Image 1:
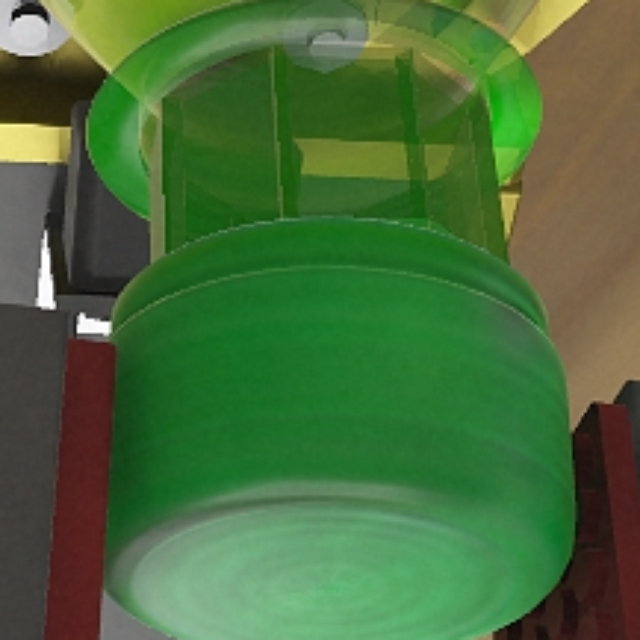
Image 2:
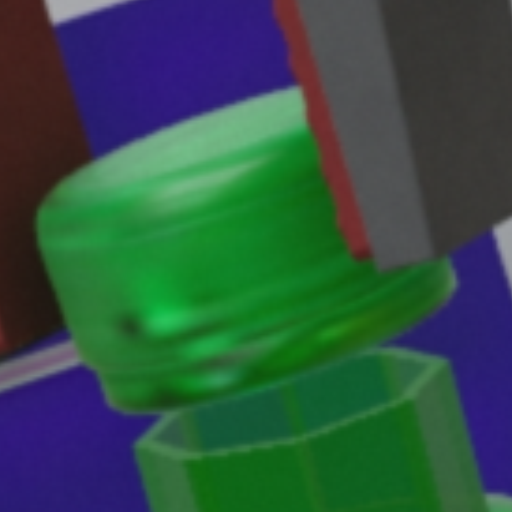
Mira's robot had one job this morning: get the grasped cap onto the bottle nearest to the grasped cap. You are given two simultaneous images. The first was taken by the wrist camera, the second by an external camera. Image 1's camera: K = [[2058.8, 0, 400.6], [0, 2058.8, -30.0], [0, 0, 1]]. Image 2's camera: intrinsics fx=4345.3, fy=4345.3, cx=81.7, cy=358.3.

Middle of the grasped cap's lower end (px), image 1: [330, 330]
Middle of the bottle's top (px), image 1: [329, 307]
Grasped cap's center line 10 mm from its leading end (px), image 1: [328, 475]
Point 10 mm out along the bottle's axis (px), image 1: [340, 446]
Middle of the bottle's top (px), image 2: [290, 402]
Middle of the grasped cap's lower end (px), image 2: [283, 345]
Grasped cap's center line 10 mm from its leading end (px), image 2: [240, 223]
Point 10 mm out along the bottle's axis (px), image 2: [256, 277]
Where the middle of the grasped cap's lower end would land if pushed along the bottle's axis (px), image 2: [295, 389]
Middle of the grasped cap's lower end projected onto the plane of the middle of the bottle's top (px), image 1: [326, 281]
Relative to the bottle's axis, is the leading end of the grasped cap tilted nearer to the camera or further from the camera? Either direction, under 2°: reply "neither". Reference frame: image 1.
neither
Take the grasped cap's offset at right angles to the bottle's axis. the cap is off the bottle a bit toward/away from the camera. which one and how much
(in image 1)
toward, 4 mm
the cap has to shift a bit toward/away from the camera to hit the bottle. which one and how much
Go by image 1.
away, 4 mm
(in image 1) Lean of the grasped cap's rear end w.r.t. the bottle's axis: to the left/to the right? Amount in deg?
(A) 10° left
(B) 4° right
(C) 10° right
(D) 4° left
D
